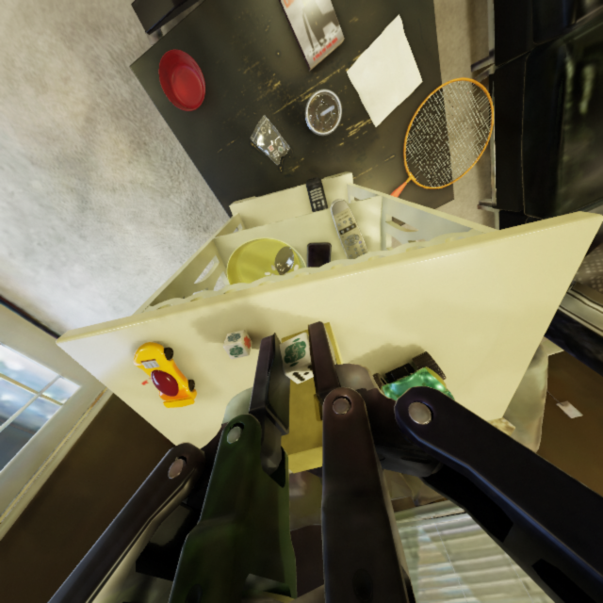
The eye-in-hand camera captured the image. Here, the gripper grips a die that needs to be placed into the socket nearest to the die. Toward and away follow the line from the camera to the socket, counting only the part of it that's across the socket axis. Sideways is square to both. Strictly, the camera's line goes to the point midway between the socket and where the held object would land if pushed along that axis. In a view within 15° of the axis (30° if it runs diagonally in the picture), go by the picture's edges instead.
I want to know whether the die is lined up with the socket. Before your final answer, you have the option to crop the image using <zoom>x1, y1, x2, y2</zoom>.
<zoom>260, 310, 390, 440</zoom>
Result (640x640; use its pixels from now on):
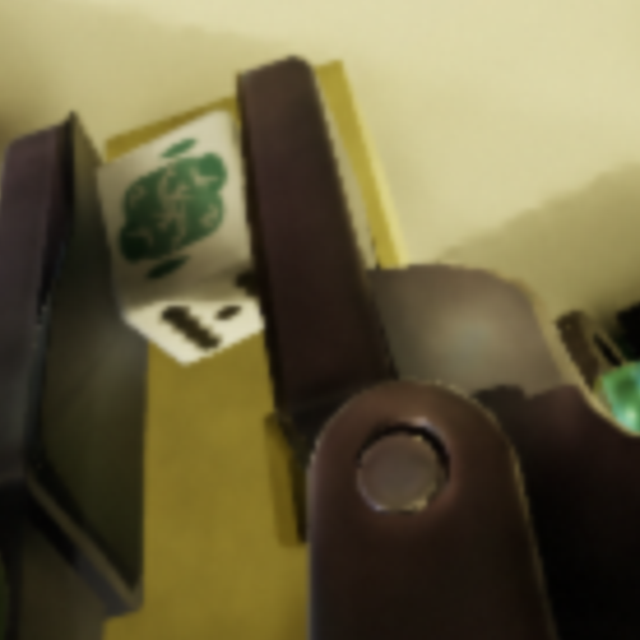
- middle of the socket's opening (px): (337, 459)
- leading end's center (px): (230, 265)
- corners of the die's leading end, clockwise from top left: (141, 230), (273, 168), (328, 304), (183, 370)
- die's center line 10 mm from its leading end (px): (197, 229)
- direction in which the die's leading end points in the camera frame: [0.33, 0.56, 0.76]
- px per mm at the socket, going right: 8.7
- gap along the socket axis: 0.0318 m
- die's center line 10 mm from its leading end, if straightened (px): (194, 201)
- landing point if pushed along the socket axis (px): (323, 432)
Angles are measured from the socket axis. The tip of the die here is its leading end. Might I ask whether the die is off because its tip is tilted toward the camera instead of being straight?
No
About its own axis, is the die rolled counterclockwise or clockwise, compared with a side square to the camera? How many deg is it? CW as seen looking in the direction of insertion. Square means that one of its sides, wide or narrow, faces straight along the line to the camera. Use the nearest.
22.1 degrees clockwise
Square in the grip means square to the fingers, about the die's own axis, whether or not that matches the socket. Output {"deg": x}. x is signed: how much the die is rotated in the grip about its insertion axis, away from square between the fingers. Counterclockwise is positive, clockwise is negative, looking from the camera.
{"deg": 9.3}
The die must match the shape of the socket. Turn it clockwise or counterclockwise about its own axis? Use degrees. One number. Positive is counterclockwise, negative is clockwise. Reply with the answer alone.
-7.0
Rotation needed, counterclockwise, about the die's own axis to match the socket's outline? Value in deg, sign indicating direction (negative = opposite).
-7.0
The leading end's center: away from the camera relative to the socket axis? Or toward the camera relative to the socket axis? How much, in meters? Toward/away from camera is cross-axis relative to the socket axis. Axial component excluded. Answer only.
0.0039 m away
